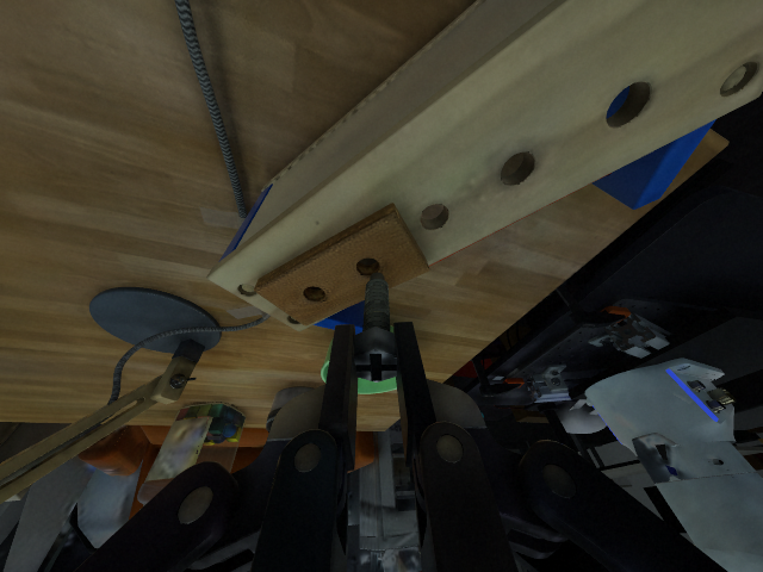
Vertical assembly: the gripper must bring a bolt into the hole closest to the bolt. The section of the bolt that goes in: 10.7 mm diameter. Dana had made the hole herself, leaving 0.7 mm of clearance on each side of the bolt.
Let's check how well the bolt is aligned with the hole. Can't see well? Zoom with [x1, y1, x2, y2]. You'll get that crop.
[310, 240, 430, 360]
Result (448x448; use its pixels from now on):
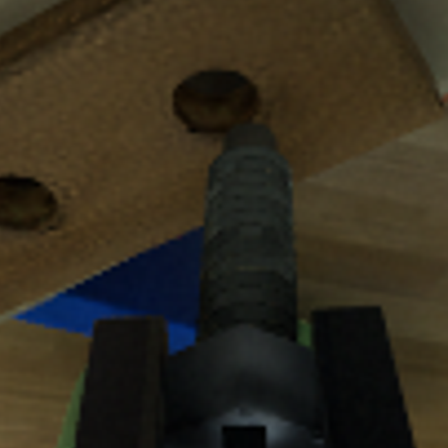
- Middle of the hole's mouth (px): (216, 104)
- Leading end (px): (250, 142)
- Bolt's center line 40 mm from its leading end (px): (247, 379)
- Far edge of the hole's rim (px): (219, 136)
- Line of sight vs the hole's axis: 41°
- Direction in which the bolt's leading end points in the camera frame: [-0.01, -0.63, 0.78]
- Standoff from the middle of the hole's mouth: 7.9 mm
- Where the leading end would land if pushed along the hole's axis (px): (246, 104)
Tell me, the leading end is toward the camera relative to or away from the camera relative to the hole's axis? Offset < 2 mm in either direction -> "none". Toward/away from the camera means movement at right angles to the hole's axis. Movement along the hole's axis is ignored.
none
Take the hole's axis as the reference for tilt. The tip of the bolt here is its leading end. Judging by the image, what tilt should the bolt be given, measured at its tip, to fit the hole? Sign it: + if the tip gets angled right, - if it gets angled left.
-3°
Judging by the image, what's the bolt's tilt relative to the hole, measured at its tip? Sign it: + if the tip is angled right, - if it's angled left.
3°
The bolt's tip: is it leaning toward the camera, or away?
away
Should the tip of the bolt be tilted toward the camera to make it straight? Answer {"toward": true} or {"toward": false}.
{"toward": true}
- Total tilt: 7°
